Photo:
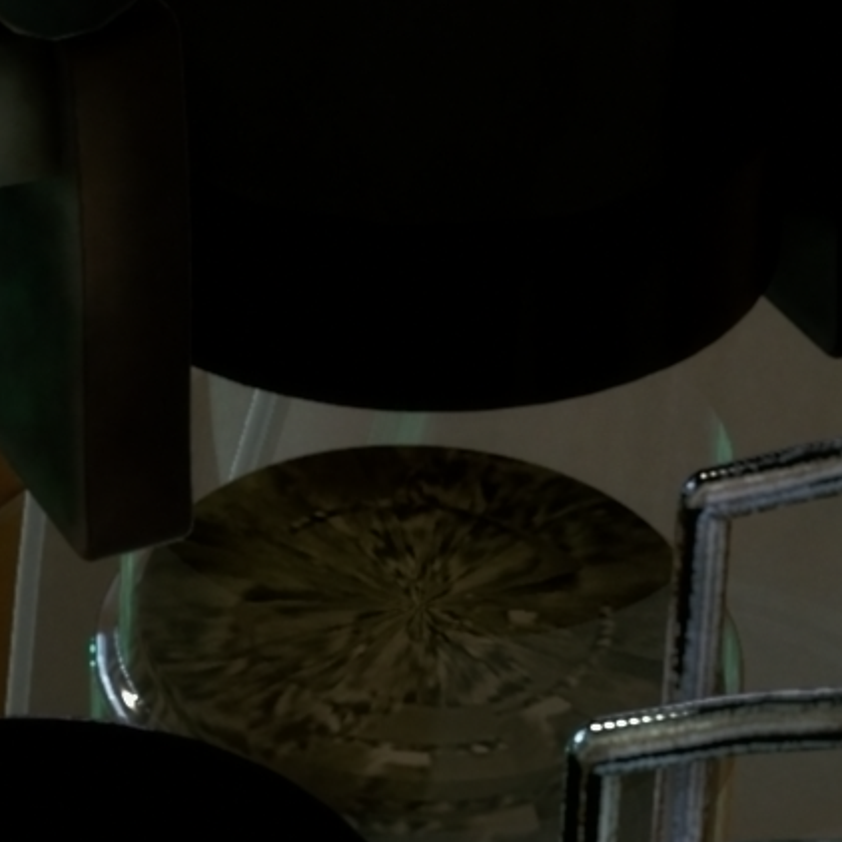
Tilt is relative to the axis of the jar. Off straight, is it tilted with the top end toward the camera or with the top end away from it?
Top away
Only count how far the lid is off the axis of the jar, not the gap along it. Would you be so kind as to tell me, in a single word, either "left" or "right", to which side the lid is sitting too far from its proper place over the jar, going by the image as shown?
left
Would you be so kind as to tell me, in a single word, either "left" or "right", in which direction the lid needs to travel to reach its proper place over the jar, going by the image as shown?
right
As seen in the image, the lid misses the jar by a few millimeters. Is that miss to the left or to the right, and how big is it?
To the left, 1.3 mm
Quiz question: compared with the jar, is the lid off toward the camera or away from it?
Away from it
